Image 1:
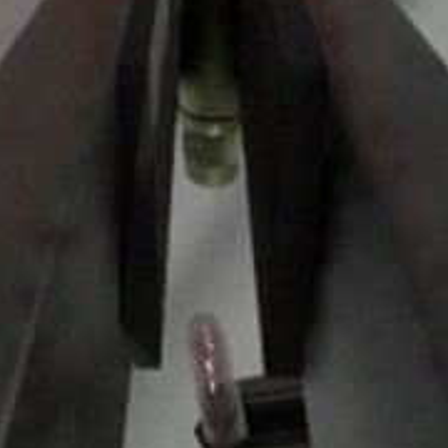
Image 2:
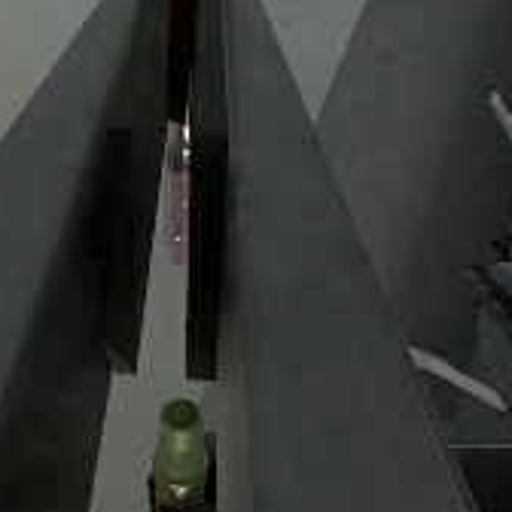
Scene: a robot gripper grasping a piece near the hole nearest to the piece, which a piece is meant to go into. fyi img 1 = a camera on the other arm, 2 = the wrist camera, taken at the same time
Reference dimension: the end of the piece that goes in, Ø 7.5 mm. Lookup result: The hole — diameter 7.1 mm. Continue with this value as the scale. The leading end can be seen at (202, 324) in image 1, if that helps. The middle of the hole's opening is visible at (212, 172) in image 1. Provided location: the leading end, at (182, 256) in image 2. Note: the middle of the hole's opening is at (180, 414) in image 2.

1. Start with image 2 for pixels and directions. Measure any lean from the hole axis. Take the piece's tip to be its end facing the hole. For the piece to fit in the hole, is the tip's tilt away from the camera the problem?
Yes

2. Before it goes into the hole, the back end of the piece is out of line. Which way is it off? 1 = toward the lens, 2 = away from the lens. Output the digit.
1

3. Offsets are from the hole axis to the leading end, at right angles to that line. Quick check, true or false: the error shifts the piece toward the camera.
False

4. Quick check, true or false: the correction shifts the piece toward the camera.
True
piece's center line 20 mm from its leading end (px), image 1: (219, 403)
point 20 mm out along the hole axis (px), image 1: (212, 270)
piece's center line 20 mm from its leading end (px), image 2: (184, 163)
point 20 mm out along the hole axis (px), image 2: (181, 321)
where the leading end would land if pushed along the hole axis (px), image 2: (181, 407)
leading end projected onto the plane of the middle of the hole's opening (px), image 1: (202, 172)

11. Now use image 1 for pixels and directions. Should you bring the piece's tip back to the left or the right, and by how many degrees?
The right, 9°
